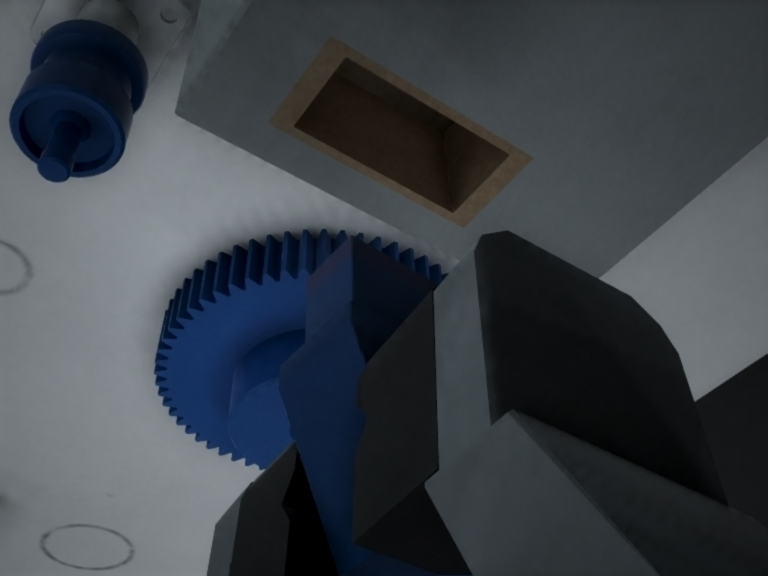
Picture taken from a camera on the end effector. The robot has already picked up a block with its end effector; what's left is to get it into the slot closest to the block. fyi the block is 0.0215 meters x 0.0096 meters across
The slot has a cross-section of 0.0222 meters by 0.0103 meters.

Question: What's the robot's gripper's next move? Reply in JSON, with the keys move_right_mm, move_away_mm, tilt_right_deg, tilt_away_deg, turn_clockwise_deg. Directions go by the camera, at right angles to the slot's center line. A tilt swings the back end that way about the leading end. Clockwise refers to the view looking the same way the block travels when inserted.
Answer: {"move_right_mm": 0.5, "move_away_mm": -0.2, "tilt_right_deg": 0, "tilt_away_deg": 1, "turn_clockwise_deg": -4}
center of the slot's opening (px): [403, 140]
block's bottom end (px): [411, 302]
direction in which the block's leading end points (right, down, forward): [-0.04, -0.70, 0.71]
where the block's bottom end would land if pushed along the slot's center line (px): [399, 143]
